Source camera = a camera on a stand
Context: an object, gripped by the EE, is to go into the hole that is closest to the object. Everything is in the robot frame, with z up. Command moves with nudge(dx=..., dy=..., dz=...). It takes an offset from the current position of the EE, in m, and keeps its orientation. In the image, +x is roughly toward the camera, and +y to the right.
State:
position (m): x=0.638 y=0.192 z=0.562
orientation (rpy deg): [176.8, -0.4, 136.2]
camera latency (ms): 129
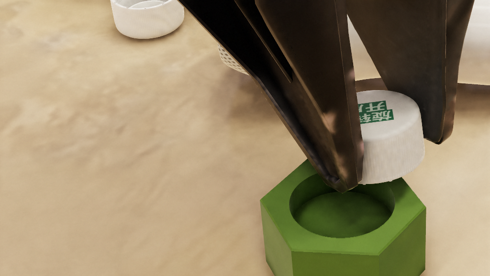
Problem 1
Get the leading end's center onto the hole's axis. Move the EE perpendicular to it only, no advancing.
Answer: nudge(dx=0.010, dy=-0.009, dz=0.000)
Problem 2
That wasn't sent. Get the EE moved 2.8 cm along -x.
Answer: nudge(dx=-0.028, dy=0.000, dz=0.000)
